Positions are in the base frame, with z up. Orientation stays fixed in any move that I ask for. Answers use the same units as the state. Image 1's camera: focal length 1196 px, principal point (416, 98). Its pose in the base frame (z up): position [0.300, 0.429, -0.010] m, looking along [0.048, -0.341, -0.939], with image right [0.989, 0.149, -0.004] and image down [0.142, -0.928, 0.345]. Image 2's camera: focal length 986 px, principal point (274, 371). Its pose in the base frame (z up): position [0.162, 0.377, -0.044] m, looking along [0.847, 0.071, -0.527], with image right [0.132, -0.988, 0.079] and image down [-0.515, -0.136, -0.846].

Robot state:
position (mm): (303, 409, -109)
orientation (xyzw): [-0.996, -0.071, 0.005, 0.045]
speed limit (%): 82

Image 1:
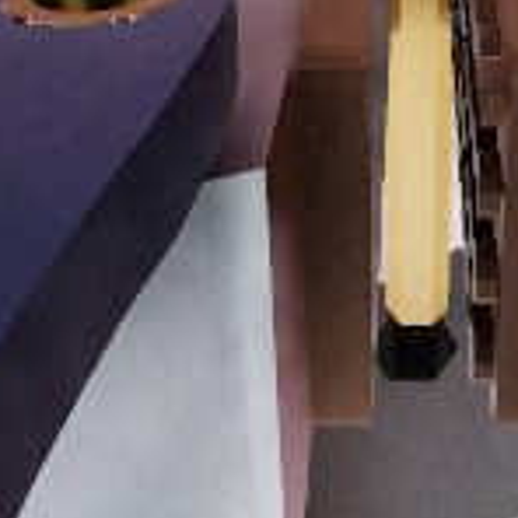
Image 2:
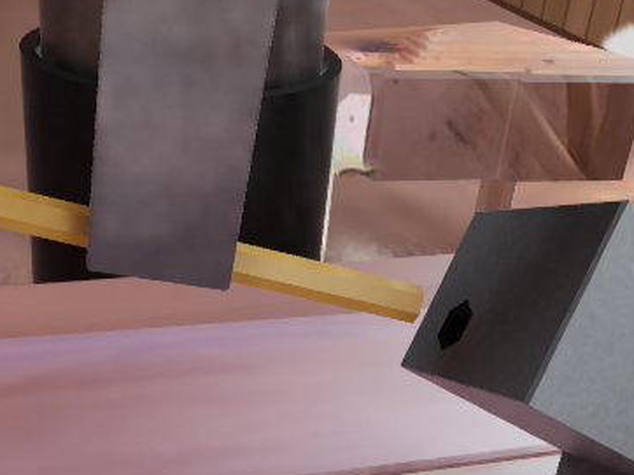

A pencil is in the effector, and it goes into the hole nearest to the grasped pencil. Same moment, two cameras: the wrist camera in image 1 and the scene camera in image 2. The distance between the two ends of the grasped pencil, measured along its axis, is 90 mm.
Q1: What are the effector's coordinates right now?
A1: (303, 409, -109)
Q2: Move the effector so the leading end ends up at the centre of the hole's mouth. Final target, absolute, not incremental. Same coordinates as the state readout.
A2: (304, 402, -112)
